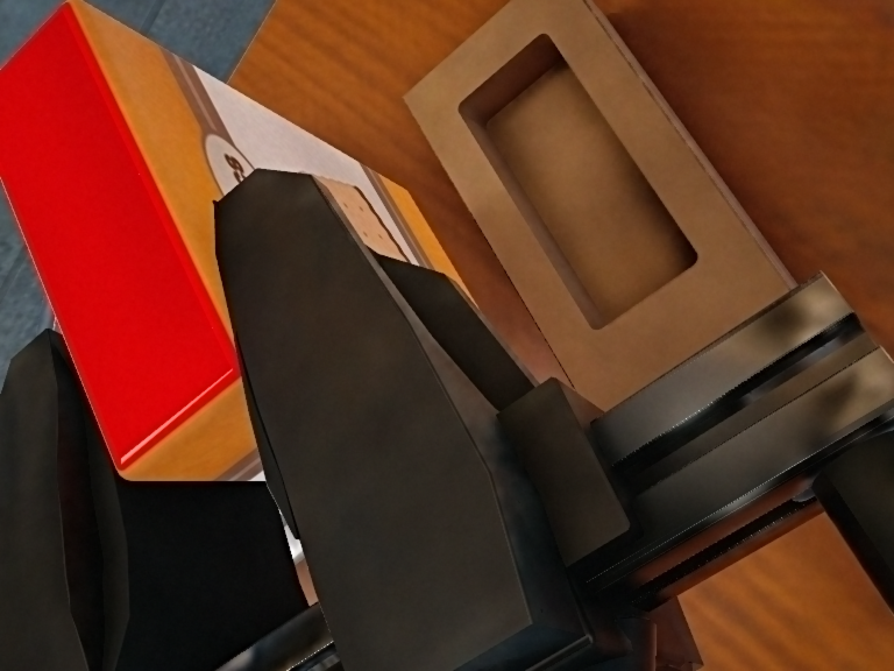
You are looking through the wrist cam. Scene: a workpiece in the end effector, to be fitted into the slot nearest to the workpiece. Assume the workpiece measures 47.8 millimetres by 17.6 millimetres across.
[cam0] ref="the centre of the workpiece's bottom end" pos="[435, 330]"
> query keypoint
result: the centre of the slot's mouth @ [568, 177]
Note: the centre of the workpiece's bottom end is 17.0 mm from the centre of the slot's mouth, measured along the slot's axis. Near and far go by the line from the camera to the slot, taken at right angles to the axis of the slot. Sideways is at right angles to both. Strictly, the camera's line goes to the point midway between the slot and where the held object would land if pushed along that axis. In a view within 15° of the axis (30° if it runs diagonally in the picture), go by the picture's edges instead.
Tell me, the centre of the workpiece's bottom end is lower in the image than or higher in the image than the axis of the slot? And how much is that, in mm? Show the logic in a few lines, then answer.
Leading end at [435, 330], slot at [568, 177]
Gap along the axis ≈ 17.0 mm
Pushed straight in, it lands at [481, 339]
Its miss has a component of 182.4 px down in the image
Scale that way ≈ 5.67 px/mm
Offset = 182.4 / 5.67 = 32.2 mm
=> lower, 32.2 mm
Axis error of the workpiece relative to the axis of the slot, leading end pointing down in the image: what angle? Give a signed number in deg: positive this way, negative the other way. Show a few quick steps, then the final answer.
Leading end at [435, 330]
50 mm back along its center line: [242, 268]
If it were straight, that would be at [225, 292]
The difference has a component of 28.7 px up in the image
At about 8.47 px/mm, that's 28.7 / 8.47 = 3.4 mm
Its tail end leans asin(3.4 / 50) = 4° that way, so its leading end points down in the image
=> 4
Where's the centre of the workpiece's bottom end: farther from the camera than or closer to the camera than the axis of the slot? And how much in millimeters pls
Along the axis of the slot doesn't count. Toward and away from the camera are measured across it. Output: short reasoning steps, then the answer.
Leading end at [435, 330], slot at [568, 177]
Gap along the axis ≈ 17.0 mm
Pushed straight in, it lands at [481, 339]
Its miss has a component of 23.0 px farther from the camera
Scale that way ≈ 5.07 px/mm
Offset = 23.0 / 5.07 = 4.5 mm
=> farther, 4.5 mm
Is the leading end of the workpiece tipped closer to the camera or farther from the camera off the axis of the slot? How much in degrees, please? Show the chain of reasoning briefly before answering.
If it were straight, the workpiece would be seen about 30° from end-on
It's seen about 28° from end-on
Its tail end leans 30 - 28 = 2° closer to the camera, so its leading end points farther from the camera
=> farther, 2 deg
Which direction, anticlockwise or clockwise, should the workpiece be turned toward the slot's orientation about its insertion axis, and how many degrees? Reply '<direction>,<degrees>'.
clockwise,2
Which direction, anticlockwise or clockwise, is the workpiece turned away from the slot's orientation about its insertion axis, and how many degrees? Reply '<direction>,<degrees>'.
anticlockwise,2
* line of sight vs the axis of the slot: 26 deg
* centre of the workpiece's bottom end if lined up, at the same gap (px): [529, 152]
